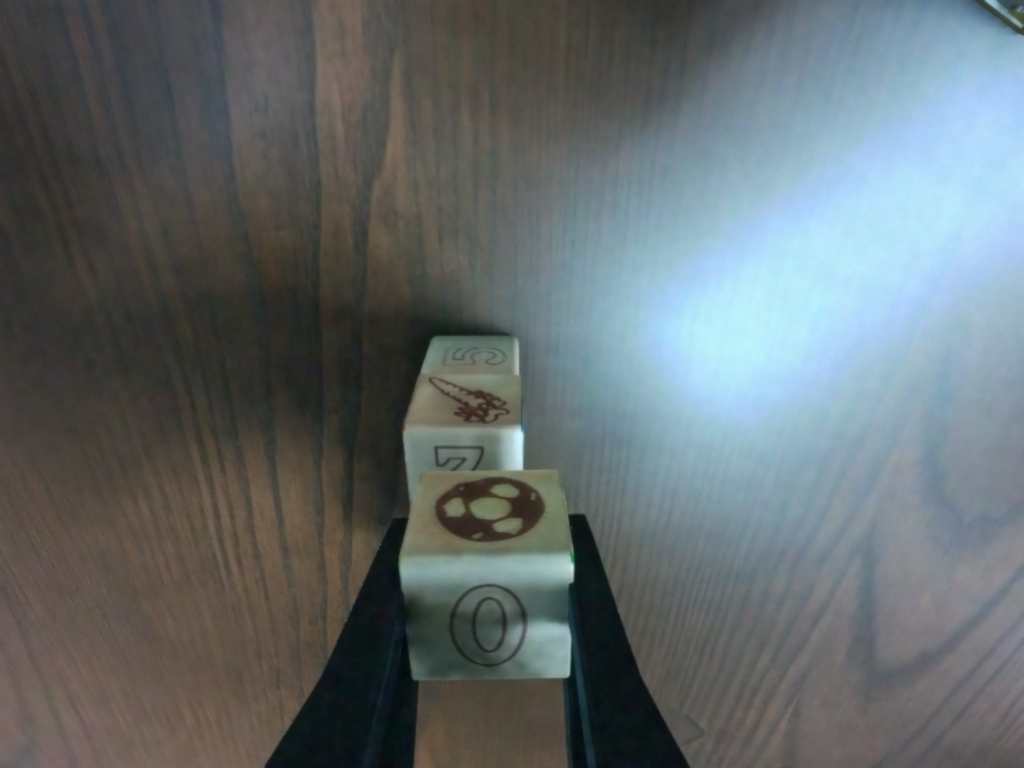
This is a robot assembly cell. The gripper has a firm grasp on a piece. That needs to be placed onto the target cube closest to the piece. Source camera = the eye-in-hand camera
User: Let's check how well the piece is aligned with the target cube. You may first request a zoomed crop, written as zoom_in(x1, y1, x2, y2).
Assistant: zoom_in(370, 360, 740, 730)
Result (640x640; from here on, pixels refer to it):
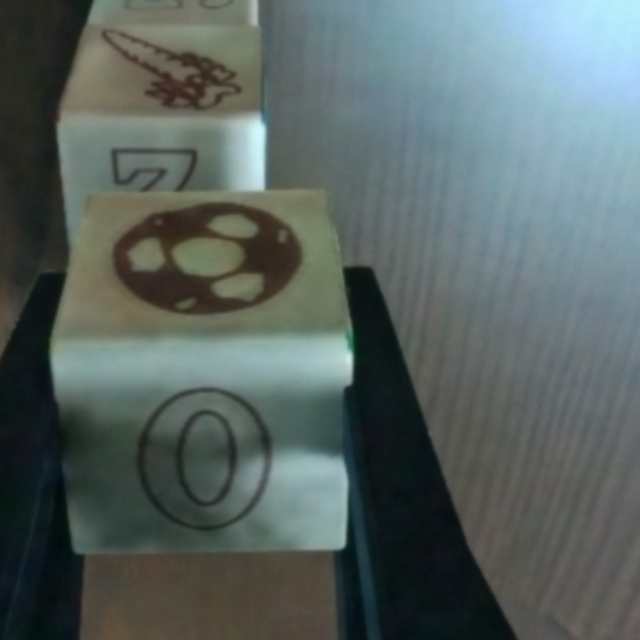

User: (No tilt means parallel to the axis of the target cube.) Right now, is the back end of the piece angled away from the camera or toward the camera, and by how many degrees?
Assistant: Toward the camera, 5 degrees

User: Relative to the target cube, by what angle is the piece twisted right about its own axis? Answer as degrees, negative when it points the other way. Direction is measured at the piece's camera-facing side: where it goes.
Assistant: -1

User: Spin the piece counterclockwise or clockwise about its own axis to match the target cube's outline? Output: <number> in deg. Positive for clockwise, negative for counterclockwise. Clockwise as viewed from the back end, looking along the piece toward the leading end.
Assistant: 1

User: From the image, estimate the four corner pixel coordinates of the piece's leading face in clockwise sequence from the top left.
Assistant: (88, 187), (328, 183), (324, 368), (105, 372)

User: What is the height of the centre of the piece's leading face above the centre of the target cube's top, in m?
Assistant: 0.0171

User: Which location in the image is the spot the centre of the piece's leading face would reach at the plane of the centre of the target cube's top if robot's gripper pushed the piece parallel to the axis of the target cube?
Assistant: (216, 201)

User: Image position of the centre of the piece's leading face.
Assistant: (211, 282)

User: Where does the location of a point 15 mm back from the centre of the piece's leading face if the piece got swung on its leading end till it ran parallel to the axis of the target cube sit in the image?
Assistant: (207, 369)

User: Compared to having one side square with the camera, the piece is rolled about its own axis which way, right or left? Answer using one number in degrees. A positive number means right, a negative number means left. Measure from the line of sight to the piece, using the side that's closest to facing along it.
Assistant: -3

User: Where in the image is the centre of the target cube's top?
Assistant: (163, 201)

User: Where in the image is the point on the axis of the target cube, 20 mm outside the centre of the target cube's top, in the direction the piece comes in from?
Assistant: (151, 296)

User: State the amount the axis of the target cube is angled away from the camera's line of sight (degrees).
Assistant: 38

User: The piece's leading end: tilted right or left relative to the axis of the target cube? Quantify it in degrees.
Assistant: 0°

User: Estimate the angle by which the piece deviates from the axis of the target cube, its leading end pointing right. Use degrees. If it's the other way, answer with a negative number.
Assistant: 0

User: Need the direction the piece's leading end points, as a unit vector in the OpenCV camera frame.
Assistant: [-0.01, -0.40, 0.92]
